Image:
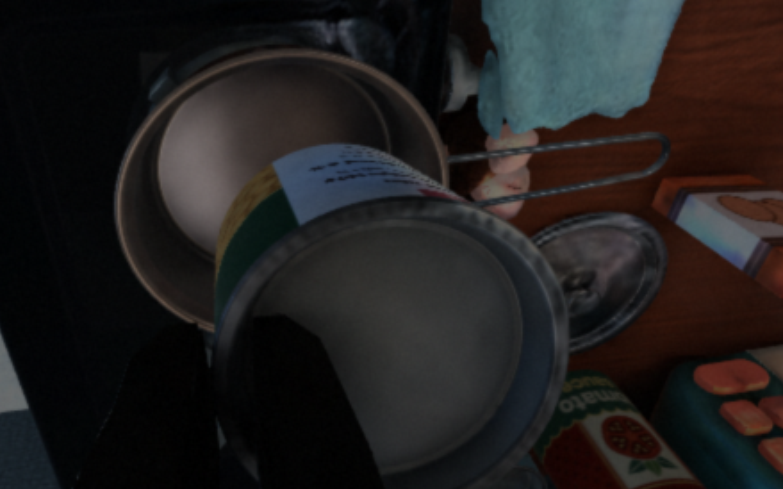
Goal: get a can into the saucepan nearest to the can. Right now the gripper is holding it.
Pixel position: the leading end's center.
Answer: (333, 258)
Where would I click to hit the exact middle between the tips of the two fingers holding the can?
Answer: (233, 371)
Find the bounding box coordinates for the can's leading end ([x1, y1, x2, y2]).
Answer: [215, 143, 447, 362]
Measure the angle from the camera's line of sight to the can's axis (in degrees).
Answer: 25°
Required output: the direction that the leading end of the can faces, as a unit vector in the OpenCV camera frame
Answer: [-0.08, -0.25, 0.96]
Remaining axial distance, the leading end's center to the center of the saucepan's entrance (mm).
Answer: 11.8 mm
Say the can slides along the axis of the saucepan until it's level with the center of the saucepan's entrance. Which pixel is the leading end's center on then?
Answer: (325, 235)
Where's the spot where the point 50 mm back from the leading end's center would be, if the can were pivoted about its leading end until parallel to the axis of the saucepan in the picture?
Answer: (387, 408)
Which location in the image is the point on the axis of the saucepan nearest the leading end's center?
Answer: (291, 238)
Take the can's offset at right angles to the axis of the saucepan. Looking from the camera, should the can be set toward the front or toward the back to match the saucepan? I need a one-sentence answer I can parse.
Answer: It should be set toward the front.
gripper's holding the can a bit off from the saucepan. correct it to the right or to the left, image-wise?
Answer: to the left
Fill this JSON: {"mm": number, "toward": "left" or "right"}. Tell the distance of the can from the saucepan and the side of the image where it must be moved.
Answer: {"mm": 9.4, "toward": "left"}
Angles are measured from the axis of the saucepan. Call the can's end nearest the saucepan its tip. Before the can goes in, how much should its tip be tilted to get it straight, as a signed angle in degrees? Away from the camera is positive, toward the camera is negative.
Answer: -14°
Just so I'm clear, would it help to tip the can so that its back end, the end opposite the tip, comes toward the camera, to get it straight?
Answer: No
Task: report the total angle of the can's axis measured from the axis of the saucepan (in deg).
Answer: 14°
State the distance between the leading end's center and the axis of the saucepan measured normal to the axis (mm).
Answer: 14.5 mm
